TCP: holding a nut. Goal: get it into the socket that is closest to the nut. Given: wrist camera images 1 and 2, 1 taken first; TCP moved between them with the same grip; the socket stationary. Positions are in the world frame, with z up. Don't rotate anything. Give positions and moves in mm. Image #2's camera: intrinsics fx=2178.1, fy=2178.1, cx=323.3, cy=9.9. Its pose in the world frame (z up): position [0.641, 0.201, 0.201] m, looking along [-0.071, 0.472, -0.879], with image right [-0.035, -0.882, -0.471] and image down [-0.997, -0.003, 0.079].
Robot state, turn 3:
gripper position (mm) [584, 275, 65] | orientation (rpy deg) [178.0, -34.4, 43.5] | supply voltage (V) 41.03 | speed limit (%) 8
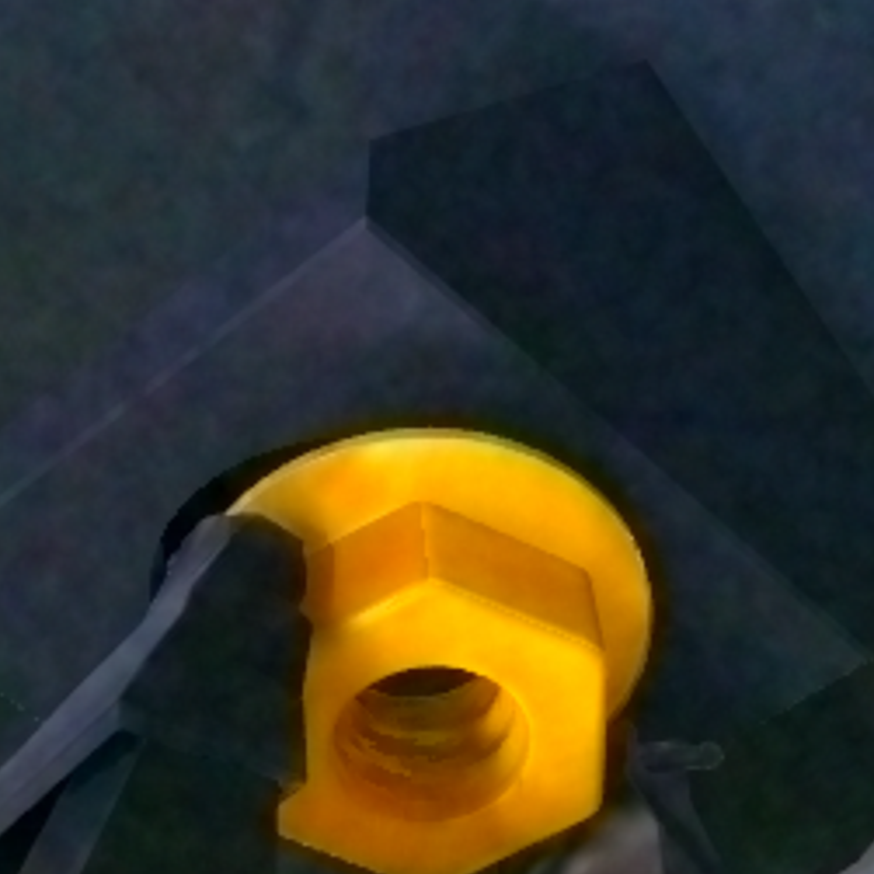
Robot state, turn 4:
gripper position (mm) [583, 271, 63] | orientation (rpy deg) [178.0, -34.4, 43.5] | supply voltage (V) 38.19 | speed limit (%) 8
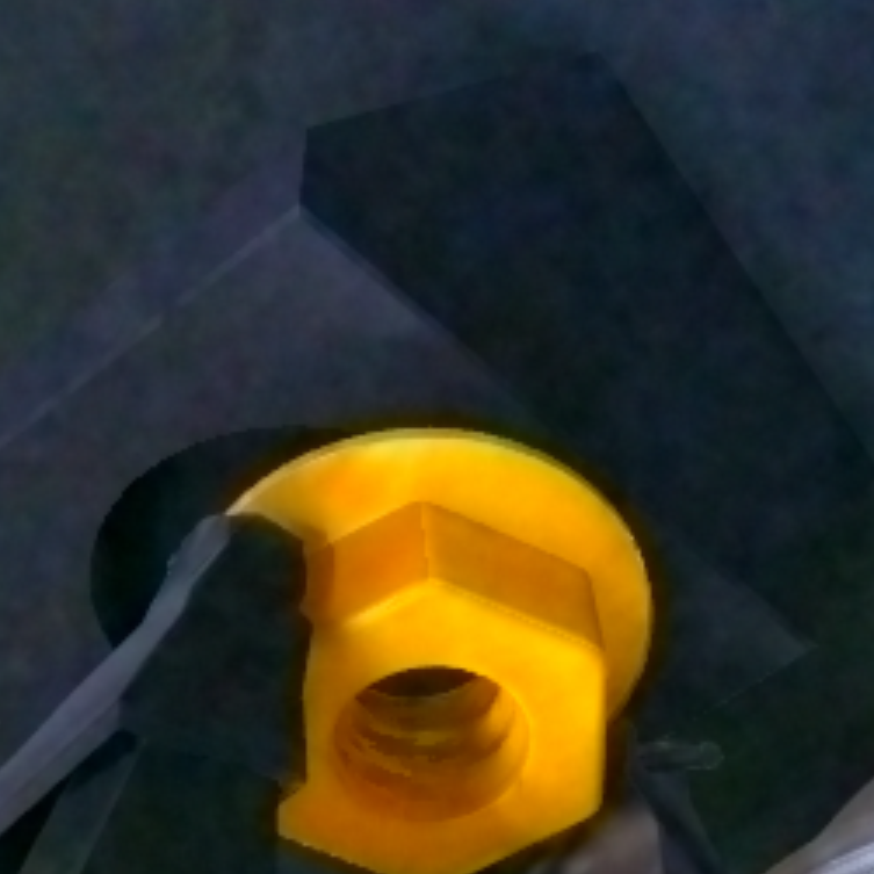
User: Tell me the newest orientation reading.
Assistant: [178.0, -34.4, 43.5]
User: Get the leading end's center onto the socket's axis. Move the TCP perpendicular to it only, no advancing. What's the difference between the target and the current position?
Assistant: [-13, 12, -2]
